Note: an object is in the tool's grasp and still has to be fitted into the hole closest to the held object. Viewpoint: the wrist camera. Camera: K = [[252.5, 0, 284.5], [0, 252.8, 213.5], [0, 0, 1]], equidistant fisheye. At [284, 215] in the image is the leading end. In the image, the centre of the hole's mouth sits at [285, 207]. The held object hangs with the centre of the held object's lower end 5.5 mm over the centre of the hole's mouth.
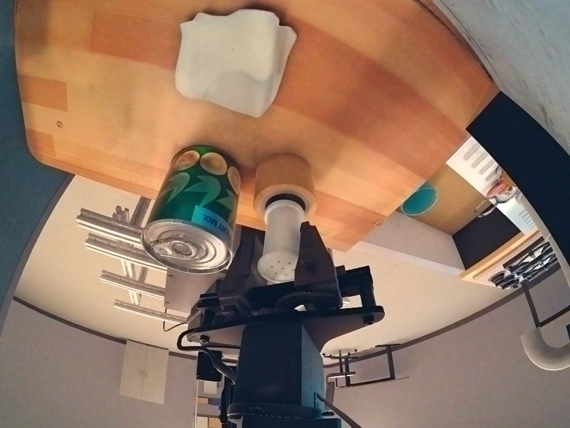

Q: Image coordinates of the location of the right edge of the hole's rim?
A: [305, 207]
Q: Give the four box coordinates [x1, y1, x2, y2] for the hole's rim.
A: [264, 193, 305, 220]
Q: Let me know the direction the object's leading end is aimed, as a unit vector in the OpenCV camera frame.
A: [0.02, -0.62, 0.79]
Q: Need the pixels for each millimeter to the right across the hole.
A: 1.3
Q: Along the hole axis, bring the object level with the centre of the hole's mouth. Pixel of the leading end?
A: [284, 209]
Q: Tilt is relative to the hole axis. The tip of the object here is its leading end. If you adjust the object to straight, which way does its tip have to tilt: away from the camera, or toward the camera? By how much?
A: Toward the camera, 12 degrees
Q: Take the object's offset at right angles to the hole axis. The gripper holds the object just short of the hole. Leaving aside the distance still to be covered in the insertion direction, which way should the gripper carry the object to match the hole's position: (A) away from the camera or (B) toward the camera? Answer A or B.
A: B
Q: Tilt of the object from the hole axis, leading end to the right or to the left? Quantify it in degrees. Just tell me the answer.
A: right, 2°
